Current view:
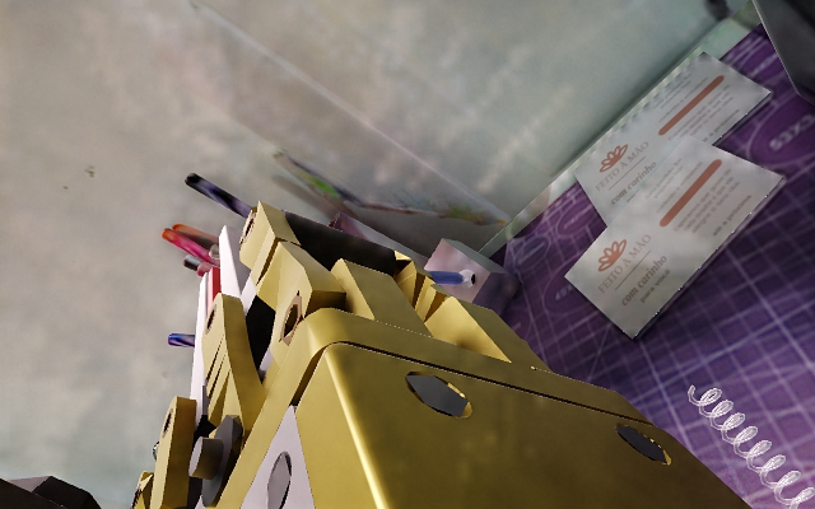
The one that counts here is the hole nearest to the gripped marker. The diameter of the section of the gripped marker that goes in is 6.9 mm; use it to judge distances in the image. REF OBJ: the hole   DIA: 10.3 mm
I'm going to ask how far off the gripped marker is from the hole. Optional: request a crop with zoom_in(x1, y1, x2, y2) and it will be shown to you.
zoom_in(400, 210, 530, 340)
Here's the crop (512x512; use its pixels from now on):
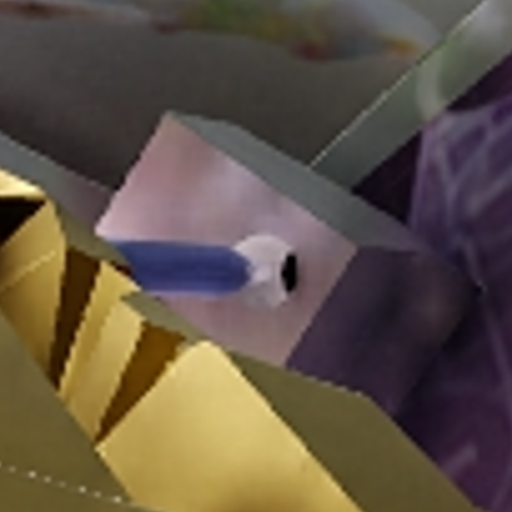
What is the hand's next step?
Tilt the gripped marker's tail end 5° towards the camera, pivoting on its leading end. Move the gripped marker 1.6 mm away from the camera. Then push it straight in.
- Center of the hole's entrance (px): (262, 271)
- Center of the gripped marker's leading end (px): (267, 273)
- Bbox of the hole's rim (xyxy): [228, 235, 297, 308]
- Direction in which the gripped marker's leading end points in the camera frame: [0.53, 0.06, 0.85]
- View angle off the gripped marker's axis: 26°
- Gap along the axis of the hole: 2.1 mm
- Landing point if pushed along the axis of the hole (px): (273, 273)
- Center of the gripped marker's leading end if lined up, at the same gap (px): (257, 271)
